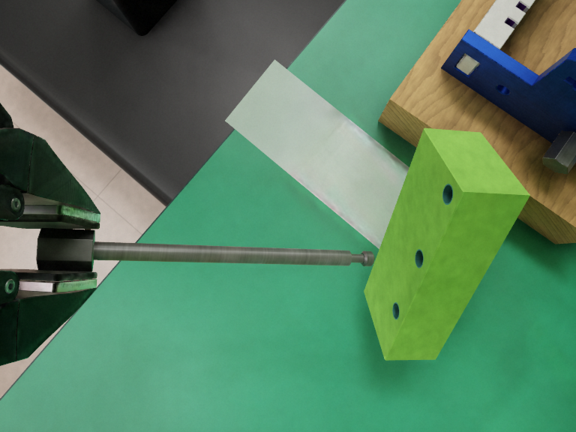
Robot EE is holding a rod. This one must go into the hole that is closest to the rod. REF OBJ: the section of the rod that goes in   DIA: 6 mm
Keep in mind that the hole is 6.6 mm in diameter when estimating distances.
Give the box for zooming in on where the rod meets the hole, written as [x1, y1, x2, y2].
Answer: [310, 190, 470, 350]
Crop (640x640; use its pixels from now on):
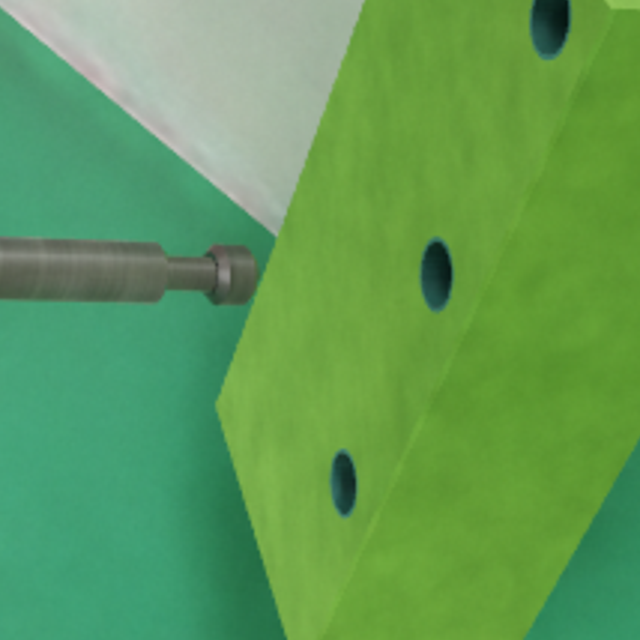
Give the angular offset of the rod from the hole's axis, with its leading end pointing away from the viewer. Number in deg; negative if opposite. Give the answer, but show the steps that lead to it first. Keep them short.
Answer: Leading end at (248, 275)
20 mm back along its center line: (59, 270)
If it were straight, that would be at (50, 270)
The difference has a component of 7.4 px toward the viewer
At about 2.72 px/mm, that's 7.4 / 2.72 = 2.7 mm
Its back end leans asin(2.7 / 20) = 8° that way, so its leading end points away from the viewer
So: 8
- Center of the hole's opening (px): (436, 274)
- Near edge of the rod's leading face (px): (263, 275)
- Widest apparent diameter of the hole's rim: 67 px
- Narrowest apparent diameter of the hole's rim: 30 px
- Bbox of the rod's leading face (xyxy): [233, 244, 263, 306]
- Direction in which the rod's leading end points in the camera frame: [0.95, 0.05, 0.32]
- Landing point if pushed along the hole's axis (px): (429, 280)
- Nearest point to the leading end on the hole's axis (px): (253, 269)
